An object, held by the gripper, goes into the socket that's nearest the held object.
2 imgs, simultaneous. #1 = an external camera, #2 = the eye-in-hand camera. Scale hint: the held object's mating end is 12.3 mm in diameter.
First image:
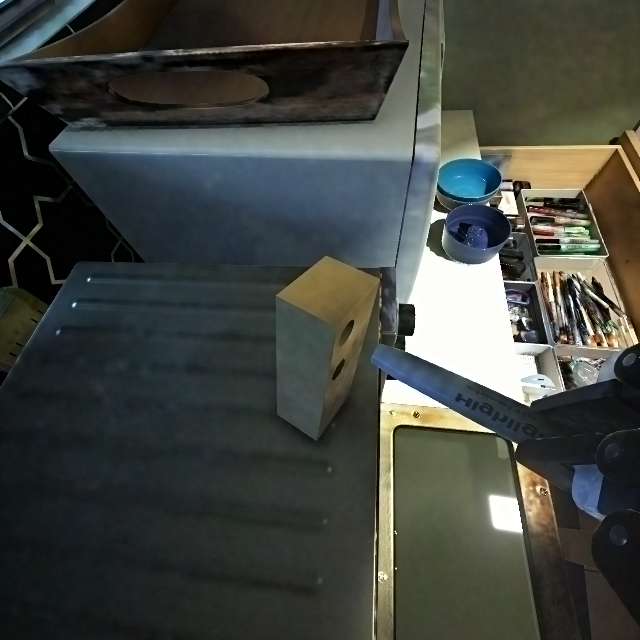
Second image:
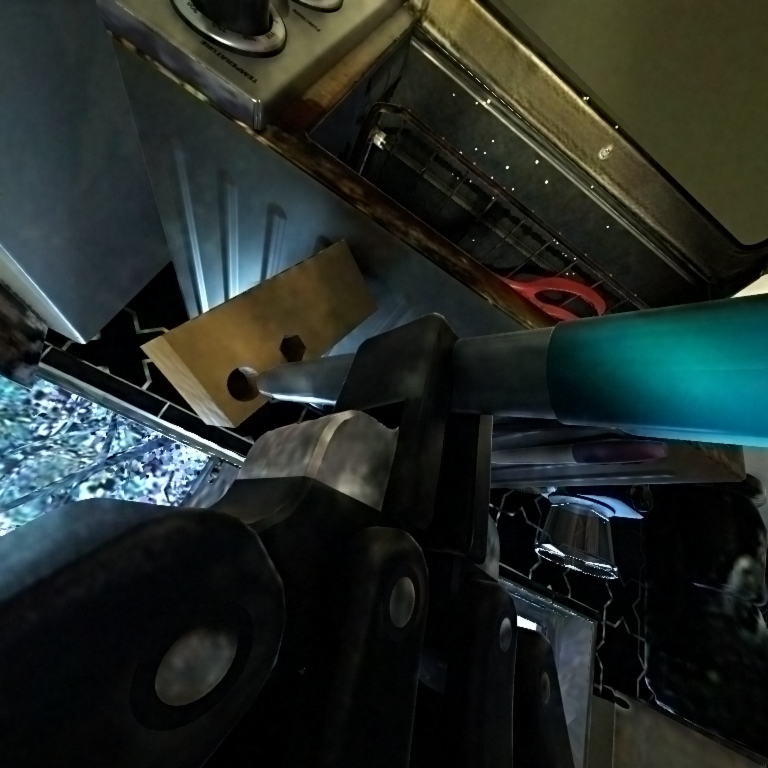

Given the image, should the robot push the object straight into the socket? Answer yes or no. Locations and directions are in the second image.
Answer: No. Swing the object's back end 2° to the far side, pivoting on its leading end. Shift the object 2 mm to the near side. Then guide it straight in.
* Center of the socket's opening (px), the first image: (346, 333)
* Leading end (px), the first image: (375, 352)
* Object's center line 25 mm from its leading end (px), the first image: (430, 379)
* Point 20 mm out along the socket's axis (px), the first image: (386, 354)
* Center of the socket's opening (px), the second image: (245, 384)
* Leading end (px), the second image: (268, 382)
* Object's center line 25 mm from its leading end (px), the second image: (305, 381)
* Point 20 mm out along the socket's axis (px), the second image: (270, 381)
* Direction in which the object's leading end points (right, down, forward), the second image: [-0.71, 0.01, 0.70]
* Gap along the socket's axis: 16 mm
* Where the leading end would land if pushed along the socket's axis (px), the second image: (249, 384)
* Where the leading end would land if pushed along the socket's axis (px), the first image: (344, 336)
